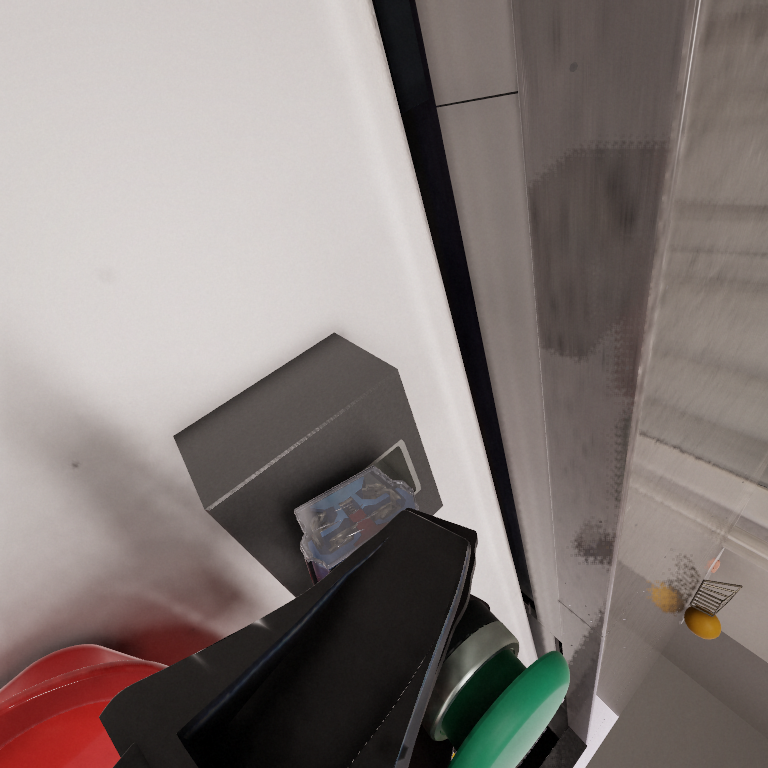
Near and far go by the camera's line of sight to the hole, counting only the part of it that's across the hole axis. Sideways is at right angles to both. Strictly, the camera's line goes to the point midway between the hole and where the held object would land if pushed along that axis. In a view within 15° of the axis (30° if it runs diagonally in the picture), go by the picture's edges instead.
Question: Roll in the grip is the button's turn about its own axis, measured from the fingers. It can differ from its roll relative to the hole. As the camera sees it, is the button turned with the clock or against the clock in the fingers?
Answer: with
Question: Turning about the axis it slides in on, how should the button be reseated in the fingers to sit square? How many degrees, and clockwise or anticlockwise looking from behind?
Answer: 9 degrees anticlockwise
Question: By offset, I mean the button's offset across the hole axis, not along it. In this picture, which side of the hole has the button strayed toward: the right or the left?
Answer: It has strayed toward the left.
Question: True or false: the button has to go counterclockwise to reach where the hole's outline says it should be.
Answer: True.
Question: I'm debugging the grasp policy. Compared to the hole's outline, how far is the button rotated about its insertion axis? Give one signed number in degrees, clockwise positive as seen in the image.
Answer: 13°
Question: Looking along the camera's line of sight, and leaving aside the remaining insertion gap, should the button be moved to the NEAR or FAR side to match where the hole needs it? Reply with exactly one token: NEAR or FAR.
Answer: FAR
